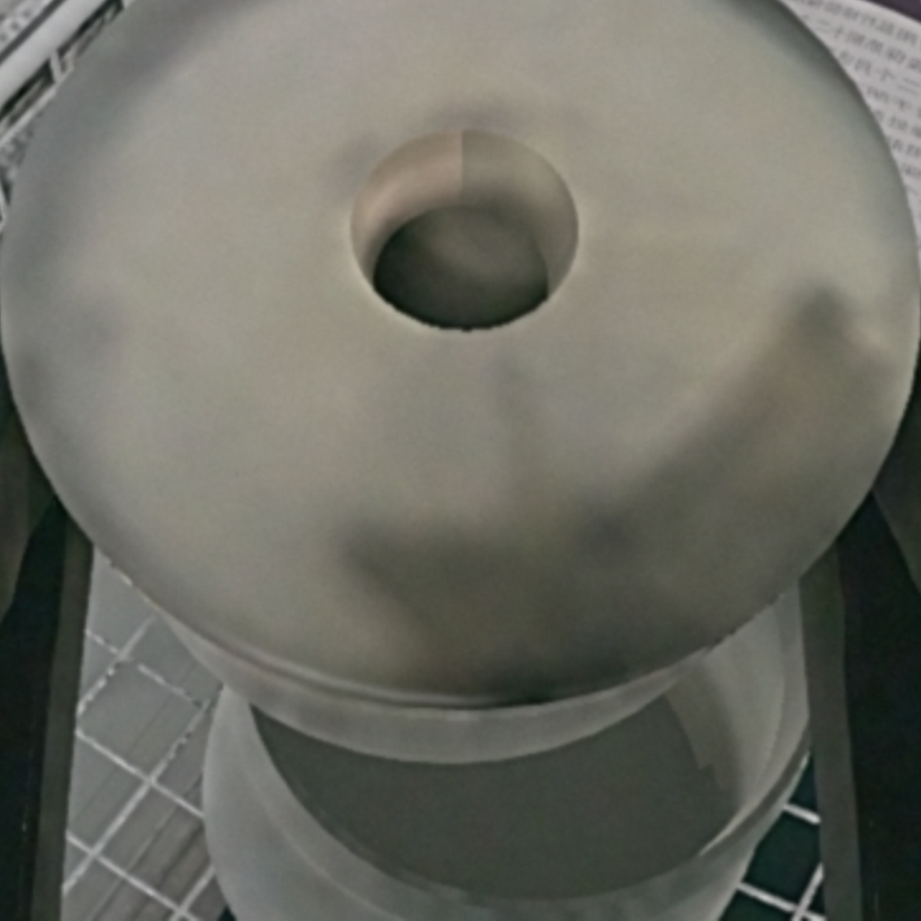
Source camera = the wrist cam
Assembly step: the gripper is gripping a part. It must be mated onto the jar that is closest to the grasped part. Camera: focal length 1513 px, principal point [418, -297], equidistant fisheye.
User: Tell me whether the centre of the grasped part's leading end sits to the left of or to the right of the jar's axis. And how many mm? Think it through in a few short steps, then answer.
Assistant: Bottom at [449, 433], jar at [540, 629]
Gap along the axis ≈ 12.7 mm
Pushed straight on, it lands at [444, 494]
Its miss has a component of 117.8 px left
Scale that way ≈ 12.8 px/mm
Offset = 117.8 / 12.8 = 9.2 mm
Answer: Left, 9.2 mm

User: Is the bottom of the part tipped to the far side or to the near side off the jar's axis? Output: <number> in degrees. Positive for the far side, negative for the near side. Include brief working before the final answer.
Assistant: Bottom at [449, 433]
30 mm back along its center line: [461, 273]
If it were straight, that would be at [466, 223]
The difference has a component of 48.5 px to the near side
At about 14.9 px/mm, that's 48.5 / 14.9 = 3.3 mm
Its rear end leans asin(3.3 / 30) = 6° that way, so its bottom points to the far side
Answer: +6

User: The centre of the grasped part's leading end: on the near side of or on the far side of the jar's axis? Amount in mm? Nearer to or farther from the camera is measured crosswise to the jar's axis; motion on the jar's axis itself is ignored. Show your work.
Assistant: Bottom at [449, 433], jar at [540, 629]
Gap along the axis ≈ 12.7 mm
Pushed straight on, it lands at [444, 494]
Its miss has a component of 119.2 px to the far side
Scale that way ≈ 11.51 px/mm
Offset = 119.2 / 11.51 = 10.4 mm
Answer: Far side, 10.4 mm

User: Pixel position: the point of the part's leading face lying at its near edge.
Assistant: [384, 757]

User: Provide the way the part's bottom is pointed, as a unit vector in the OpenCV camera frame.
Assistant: [0.00, 0.71, 0.70]

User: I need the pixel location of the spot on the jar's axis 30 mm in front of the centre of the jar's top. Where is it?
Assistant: [581, 492]

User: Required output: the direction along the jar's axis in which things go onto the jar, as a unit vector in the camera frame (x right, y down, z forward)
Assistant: [-0.02, 0.78, 0.62]

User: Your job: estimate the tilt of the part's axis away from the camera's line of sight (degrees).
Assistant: 18°
